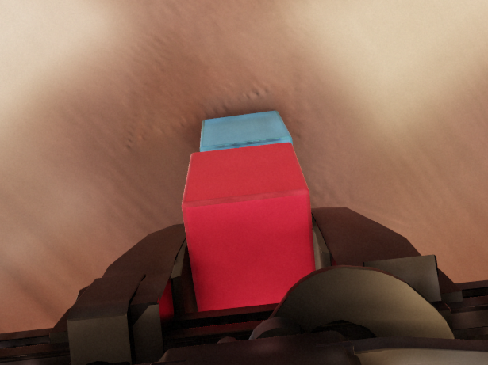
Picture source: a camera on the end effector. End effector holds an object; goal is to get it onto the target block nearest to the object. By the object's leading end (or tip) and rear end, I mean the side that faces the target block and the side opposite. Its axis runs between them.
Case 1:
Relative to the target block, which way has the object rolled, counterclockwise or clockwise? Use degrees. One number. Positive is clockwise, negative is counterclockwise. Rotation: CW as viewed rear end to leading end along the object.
1

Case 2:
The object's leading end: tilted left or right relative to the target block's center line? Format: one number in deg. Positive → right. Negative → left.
2

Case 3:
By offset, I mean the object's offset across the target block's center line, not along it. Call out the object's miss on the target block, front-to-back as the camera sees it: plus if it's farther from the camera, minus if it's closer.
-3.8 mm

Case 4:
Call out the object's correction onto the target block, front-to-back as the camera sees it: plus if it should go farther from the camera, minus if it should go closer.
+3.8 mm

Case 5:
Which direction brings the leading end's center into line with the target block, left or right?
Right

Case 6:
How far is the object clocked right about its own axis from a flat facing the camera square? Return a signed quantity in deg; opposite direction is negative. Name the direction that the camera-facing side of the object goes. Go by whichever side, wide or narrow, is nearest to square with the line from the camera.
-2

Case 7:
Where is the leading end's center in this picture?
(252, 242)

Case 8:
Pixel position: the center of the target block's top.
(257, 228)

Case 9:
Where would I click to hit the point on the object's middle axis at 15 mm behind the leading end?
(255, 275)

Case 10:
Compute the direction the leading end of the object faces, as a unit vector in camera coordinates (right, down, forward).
[-0.03, -0.24, 0.97]

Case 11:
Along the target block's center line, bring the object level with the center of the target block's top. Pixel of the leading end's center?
(249, 218)

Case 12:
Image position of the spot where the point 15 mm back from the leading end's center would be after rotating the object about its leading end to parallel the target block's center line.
(257, 275)

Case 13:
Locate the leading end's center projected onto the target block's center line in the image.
(261, 252)
